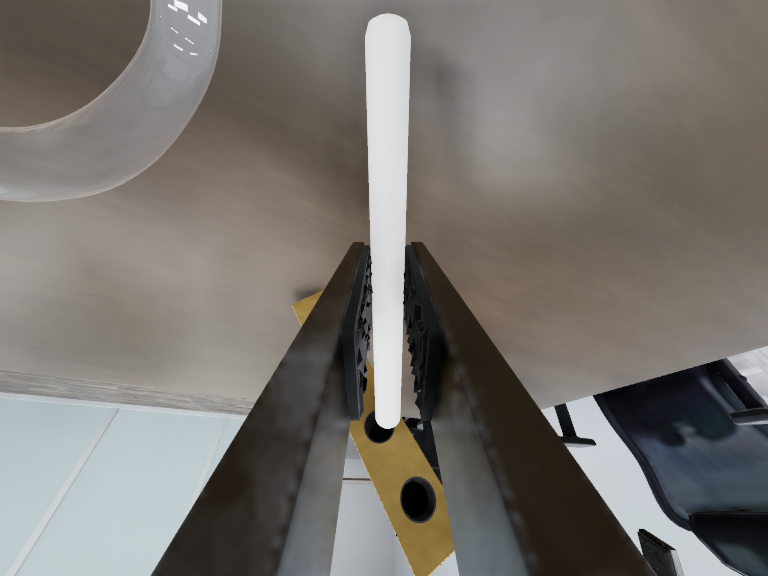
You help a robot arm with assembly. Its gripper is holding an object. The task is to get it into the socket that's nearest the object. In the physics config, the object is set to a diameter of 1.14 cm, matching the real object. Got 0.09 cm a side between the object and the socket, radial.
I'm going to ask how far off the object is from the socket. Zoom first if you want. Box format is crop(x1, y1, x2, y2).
crop(320, 340, 470, 490)
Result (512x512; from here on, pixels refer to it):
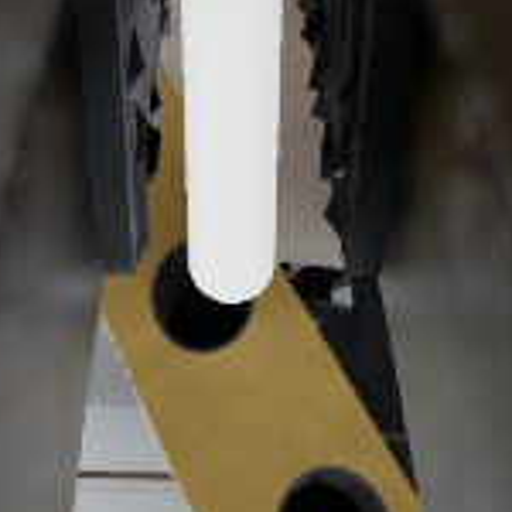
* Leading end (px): (231, 266)
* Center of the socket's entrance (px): (202, 292)
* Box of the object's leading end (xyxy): [189, 230, 273, 306]
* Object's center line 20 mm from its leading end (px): (231, 158)
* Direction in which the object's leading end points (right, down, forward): [0.01, 0.90, 0.43]
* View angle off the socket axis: 11°
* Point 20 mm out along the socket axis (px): (195, 256)
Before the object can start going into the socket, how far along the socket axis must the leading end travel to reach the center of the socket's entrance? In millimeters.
Can't tell exactly from nearly end-on: roughly 0 to 7 mm. A look from the side would help.
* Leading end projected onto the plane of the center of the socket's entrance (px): (232, 274)
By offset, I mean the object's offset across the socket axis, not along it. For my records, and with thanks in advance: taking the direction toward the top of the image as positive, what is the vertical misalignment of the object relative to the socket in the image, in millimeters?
+2.2 mm
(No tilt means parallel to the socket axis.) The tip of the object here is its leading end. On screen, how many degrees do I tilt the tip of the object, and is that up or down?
25°, up
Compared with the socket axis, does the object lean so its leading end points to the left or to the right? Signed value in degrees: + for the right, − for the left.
-1
